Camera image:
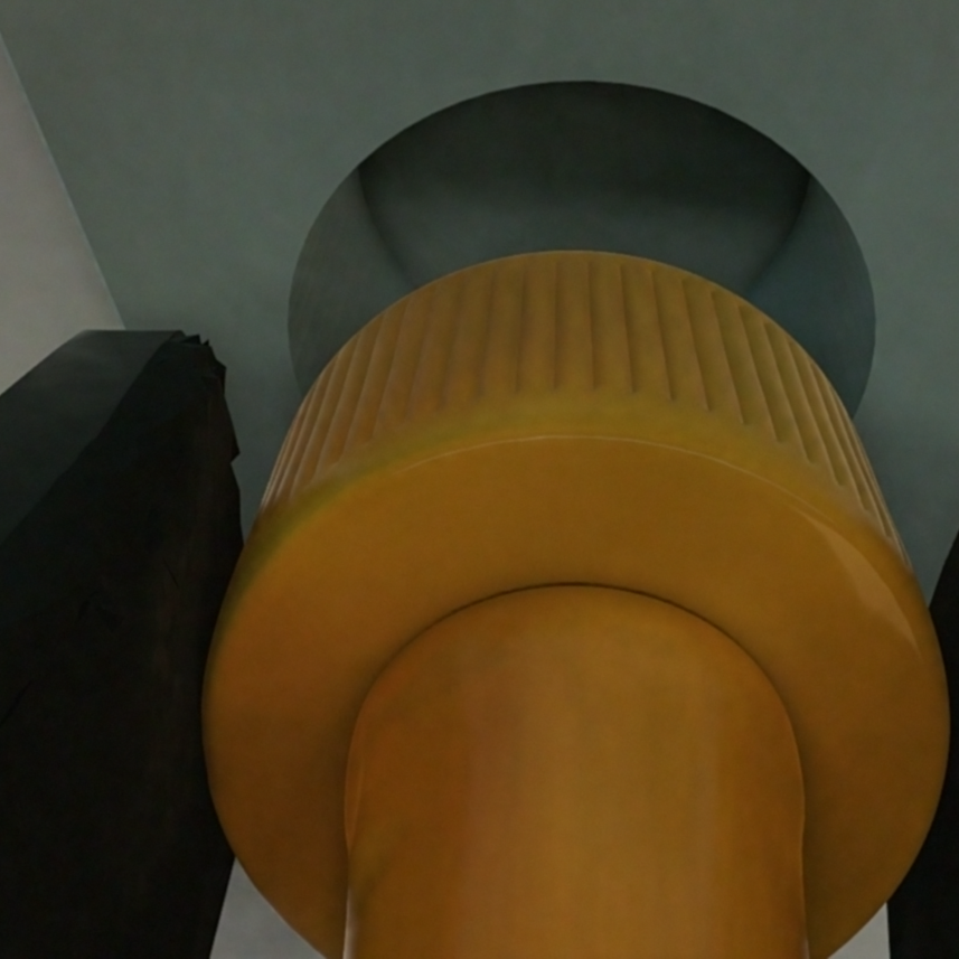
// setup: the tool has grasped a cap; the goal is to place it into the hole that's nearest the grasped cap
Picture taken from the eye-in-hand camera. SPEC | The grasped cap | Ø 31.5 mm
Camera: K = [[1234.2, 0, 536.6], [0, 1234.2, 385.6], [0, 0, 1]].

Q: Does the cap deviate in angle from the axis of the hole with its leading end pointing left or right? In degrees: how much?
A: Left, 1.0°
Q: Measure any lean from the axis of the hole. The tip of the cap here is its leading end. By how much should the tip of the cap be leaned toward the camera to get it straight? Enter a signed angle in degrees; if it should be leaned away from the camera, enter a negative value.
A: 15.3°
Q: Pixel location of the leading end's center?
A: [570, 530]
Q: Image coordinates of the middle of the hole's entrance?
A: [578, 357]
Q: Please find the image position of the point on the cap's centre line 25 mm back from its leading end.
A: [573, 866]
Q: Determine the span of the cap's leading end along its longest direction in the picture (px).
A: 588 px
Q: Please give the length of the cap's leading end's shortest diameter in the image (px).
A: 523 px
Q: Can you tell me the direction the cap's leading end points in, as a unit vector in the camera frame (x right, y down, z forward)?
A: [0.02, -0.36, 0.93]
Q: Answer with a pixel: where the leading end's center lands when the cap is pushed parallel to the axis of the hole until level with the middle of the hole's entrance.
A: [575, 357]
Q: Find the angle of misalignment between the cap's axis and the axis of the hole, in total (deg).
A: 15.3°
